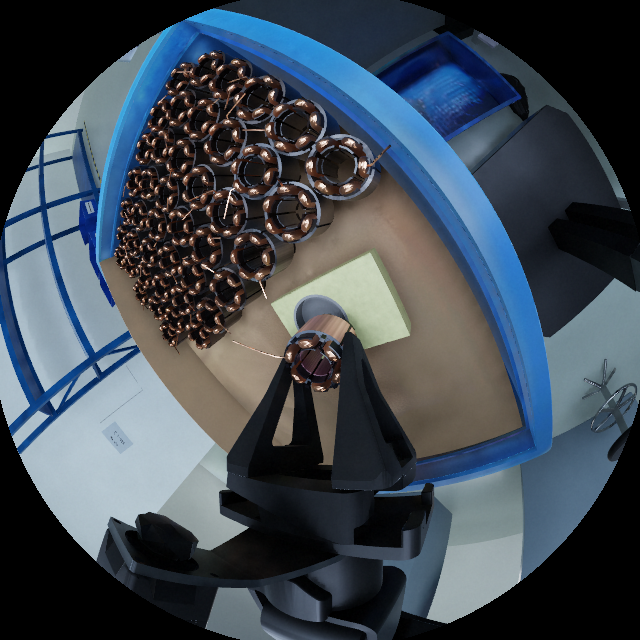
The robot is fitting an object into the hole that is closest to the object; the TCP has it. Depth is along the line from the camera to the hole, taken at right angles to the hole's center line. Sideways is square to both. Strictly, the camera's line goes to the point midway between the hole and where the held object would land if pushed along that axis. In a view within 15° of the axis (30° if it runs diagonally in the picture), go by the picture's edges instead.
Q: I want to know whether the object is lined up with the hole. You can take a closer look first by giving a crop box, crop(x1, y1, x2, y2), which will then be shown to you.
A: crop(280, 240, 450, 410)
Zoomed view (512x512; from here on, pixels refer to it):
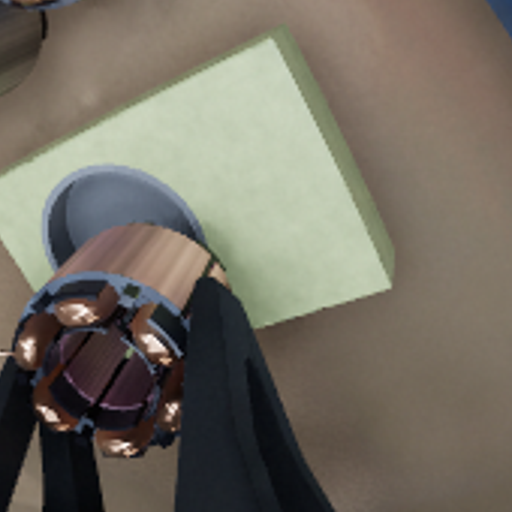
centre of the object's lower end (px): [154, 297]
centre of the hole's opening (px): [121, 248]
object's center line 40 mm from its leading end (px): [85, 402]
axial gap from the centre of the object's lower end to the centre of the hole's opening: 1.46 cm
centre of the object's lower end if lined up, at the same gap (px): [96, 279]
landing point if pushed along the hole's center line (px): [176, 263]
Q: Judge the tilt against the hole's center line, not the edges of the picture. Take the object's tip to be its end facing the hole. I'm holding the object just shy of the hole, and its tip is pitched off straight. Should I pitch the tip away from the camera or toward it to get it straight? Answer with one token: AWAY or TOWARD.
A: TOWARD
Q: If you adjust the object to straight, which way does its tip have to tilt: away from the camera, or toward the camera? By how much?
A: Toward the camera, 7 degrees
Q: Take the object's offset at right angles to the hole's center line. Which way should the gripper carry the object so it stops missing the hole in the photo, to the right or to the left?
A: It should carry it to the left.
